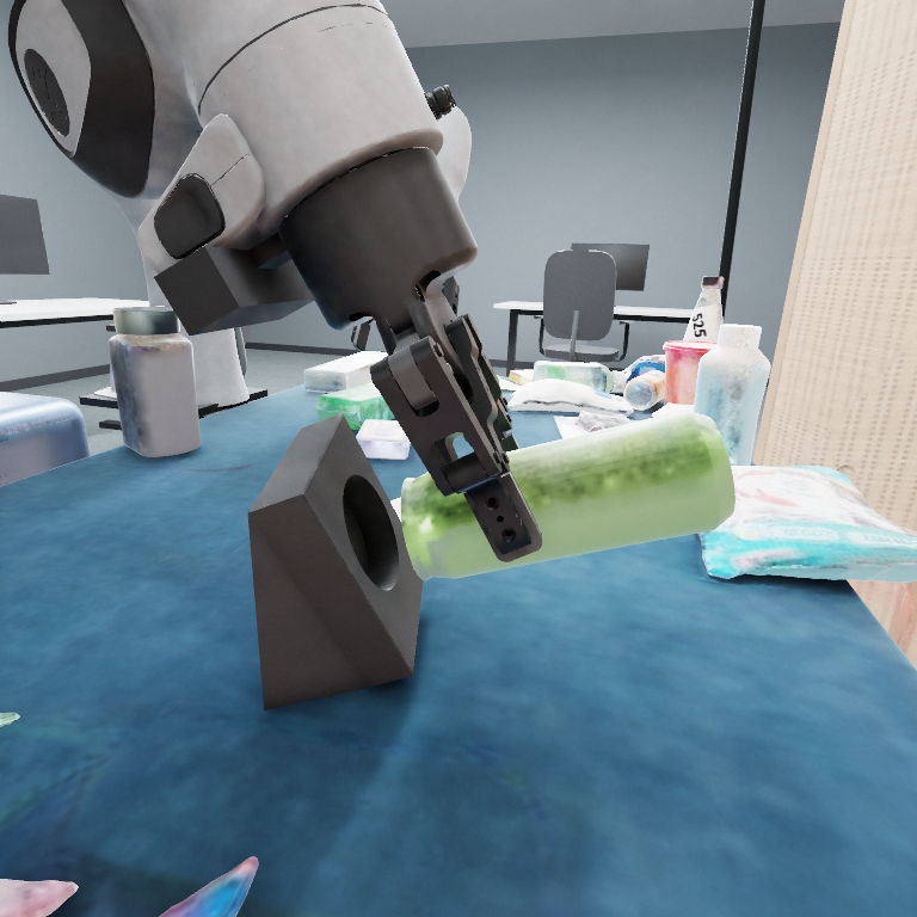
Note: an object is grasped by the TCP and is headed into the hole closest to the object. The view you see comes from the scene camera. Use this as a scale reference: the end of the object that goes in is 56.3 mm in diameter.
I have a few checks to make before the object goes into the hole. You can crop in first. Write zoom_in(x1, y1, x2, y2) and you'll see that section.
zoom_in(330, 260, 840, 770)
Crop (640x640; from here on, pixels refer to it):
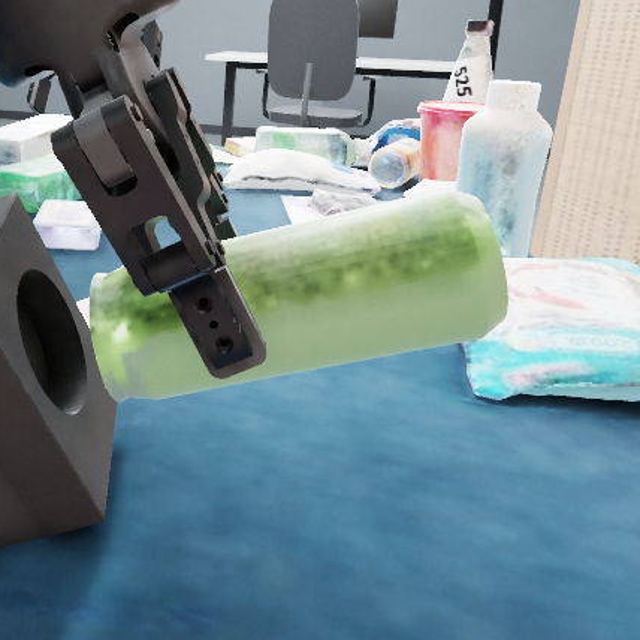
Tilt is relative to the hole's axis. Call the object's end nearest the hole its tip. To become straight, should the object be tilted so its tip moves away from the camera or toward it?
It should be tilted so its tip moves away from the camera.
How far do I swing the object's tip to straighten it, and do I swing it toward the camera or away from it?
1.6°, away from the camera
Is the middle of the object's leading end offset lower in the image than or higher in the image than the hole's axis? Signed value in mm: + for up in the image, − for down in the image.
-5.8
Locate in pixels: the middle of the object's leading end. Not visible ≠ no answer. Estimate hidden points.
(108, 337)
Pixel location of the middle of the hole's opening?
(54, 340)
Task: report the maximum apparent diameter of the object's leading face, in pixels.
131
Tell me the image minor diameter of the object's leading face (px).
36
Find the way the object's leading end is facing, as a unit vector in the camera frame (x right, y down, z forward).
[-0.96, 0.22, 0.17]
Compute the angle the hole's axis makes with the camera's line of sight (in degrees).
68.7
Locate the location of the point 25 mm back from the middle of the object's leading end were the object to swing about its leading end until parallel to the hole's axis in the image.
(165, 318)
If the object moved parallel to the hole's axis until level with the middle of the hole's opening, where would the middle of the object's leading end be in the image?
(60, 353)
